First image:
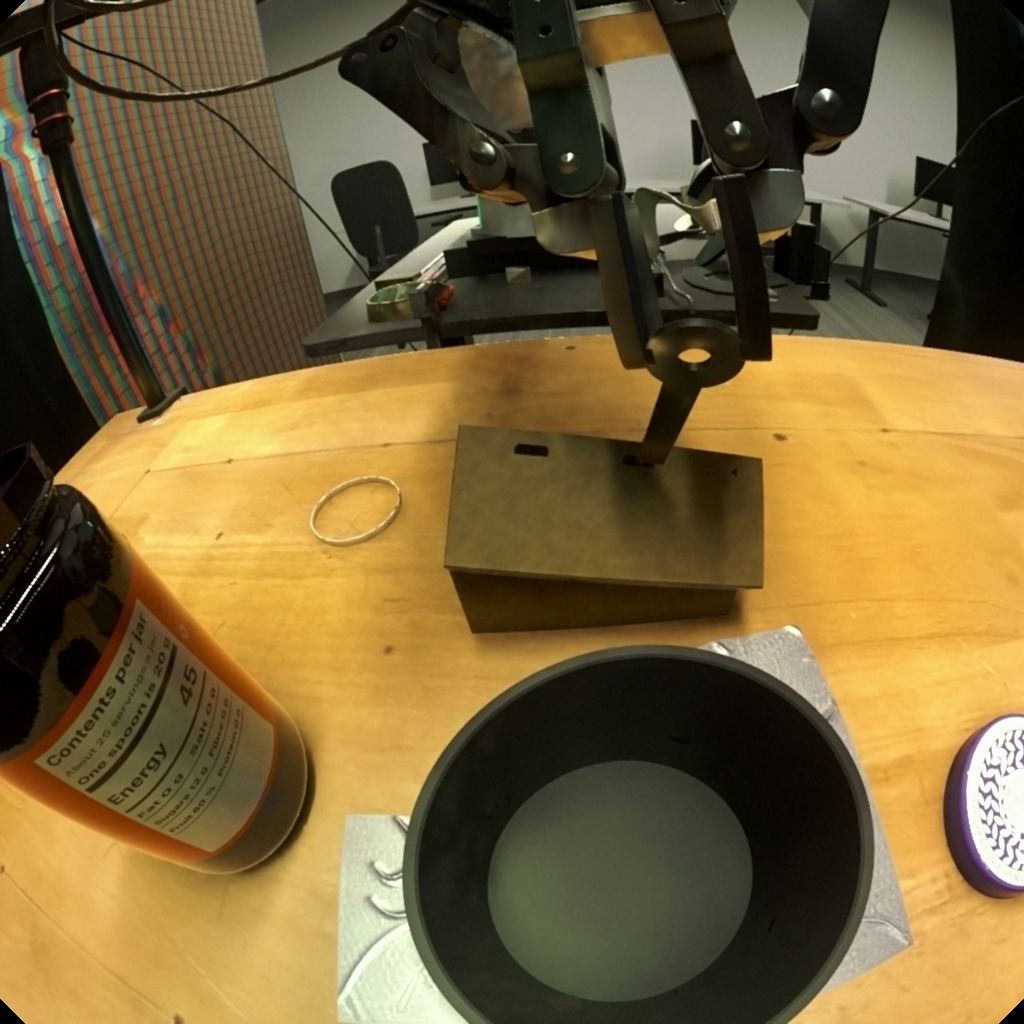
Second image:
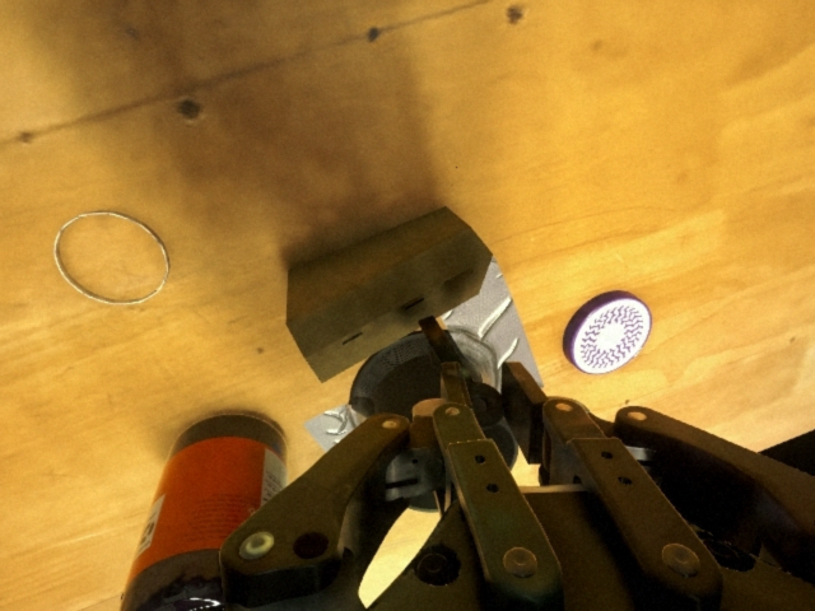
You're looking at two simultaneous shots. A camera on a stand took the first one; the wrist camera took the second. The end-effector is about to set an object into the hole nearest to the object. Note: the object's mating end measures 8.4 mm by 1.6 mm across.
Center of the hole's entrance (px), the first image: (639, 460)
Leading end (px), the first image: (649, 461)
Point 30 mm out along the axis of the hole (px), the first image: (673, 427)
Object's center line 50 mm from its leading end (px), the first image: (699, 347)
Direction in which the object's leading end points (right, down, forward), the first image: [0.04, 0.37, 0.93]
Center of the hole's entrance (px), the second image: (414, 303)
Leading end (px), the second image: (425, 317)
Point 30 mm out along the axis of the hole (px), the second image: (450, 356)
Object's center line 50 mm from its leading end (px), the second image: (482, 410)
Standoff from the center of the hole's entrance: 8 mm
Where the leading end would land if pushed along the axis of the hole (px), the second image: (416, 304)
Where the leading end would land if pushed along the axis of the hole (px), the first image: (641, 468)
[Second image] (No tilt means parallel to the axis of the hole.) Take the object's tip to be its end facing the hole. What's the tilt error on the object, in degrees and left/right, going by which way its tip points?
2° right
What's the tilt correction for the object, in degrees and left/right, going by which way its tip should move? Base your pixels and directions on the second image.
2° left
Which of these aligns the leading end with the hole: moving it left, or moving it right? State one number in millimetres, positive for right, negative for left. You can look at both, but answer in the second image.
0
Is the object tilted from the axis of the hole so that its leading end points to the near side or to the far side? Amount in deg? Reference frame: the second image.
Far side, 12°
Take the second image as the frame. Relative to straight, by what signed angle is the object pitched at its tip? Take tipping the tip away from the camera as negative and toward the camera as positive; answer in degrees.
-12°
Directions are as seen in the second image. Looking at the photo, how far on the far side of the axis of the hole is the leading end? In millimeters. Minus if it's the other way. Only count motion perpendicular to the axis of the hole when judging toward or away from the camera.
2
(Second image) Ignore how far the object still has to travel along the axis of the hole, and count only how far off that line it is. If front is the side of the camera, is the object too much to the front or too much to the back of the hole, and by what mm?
Too much to the back, 2 mm.
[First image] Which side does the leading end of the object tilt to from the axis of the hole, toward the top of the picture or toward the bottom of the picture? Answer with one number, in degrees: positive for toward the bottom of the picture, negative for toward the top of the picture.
12
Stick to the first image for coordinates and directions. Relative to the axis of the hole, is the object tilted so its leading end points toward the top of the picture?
No
